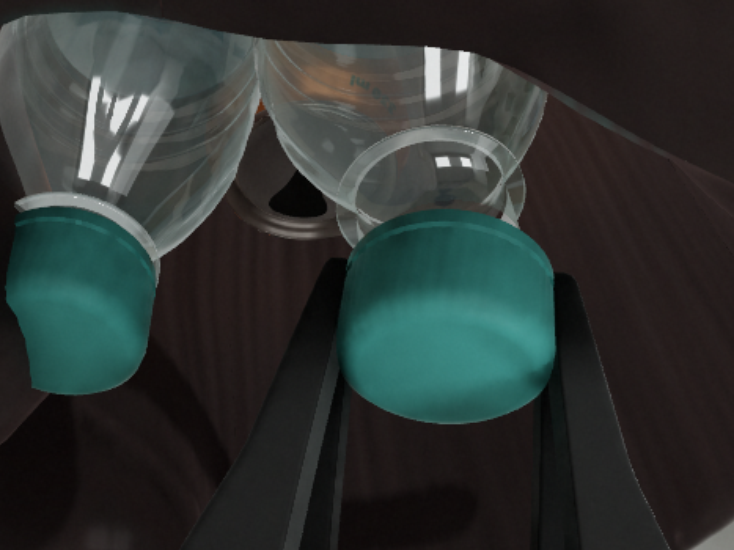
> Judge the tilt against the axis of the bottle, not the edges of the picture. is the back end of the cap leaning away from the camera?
no
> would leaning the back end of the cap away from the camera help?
yes
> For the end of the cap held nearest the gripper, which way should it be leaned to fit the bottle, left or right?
right
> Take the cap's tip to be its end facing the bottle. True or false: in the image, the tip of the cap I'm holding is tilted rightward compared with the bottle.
True
